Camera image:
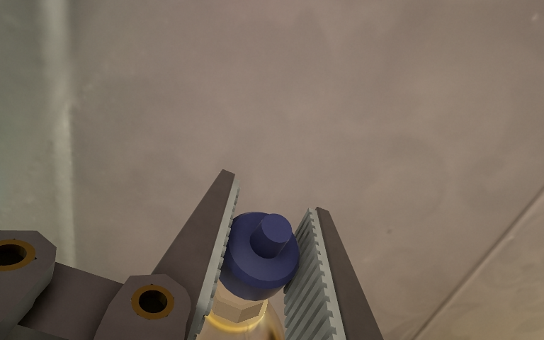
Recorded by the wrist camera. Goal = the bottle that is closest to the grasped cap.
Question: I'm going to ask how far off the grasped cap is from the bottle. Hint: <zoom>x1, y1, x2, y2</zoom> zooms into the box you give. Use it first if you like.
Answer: <zoom>160, 160, 340, 340</zoom>
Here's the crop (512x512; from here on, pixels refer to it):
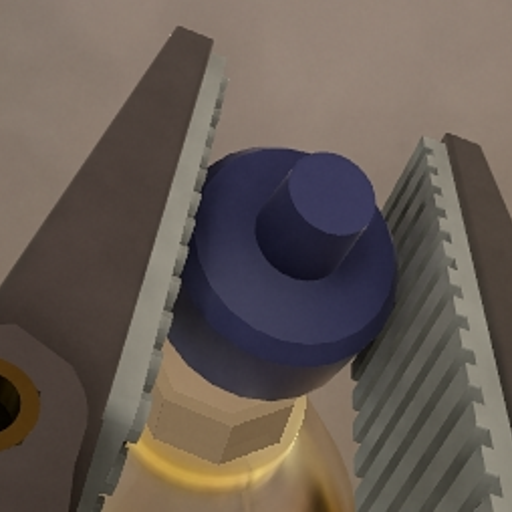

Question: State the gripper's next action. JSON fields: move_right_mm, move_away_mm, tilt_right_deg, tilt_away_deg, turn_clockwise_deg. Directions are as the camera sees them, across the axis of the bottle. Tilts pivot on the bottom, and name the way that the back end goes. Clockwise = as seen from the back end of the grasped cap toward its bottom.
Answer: {"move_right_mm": -1.6, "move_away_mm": -3.9, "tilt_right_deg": -9, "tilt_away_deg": 15, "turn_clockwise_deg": 0}
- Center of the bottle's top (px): (227, 346)
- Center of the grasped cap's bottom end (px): (261, 287)
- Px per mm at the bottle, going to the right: 8.9
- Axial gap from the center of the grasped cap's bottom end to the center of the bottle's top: 6.4 mm
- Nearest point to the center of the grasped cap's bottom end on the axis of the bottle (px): (239, 308)
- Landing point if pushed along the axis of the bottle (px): (249, 324)
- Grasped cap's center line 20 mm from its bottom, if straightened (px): (306, 152)
